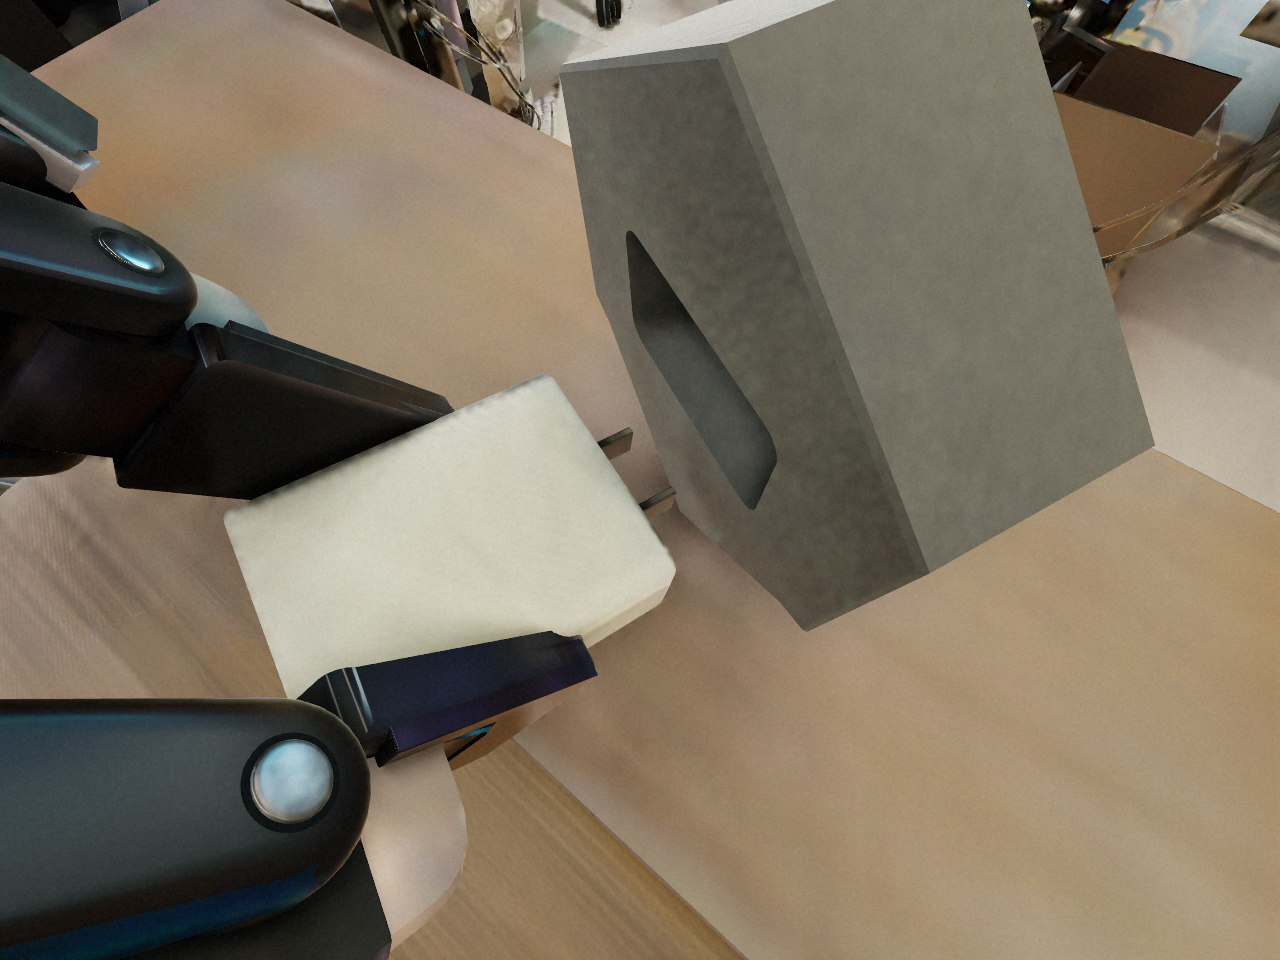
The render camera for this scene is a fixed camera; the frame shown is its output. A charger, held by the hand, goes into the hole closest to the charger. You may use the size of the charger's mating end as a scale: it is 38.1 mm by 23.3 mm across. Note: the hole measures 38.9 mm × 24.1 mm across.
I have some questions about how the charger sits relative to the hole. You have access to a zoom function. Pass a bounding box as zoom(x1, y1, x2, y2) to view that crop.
zoom(170, 150, 940, 920)
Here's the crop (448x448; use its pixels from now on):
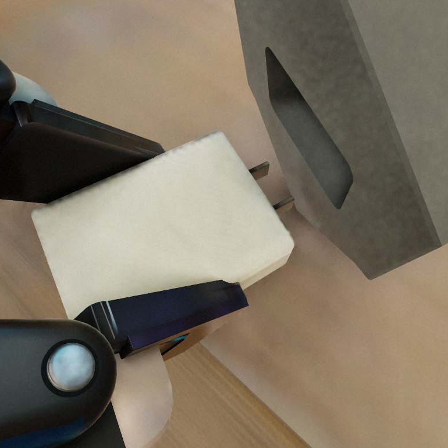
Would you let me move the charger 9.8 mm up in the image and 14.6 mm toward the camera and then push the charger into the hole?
No. Swing the charger's back end 11° away from the camera, pivoting on its leading end. Then make that move, and guide it straight in.
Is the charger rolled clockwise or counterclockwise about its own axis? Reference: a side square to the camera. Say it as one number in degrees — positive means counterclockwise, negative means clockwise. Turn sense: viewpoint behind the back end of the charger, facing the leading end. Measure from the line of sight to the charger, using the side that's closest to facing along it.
+21
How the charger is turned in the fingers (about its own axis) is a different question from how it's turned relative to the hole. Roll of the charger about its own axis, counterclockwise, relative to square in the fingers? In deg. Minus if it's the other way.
-2
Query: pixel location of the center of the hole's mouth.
(303, 131)
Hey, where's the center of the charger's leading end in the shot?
(279, 184)
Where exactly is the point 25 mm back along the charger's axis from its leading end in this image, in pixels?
(200, 226)
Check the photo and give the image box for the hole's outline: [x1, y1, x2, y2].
[264, 39, 356, 213]
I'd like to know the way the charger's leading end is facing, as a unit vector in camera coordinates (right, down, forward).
[0.84, -0.45, 0.31]
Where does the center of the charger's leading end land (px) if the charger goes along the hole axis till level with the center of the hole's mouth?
(305, 171)
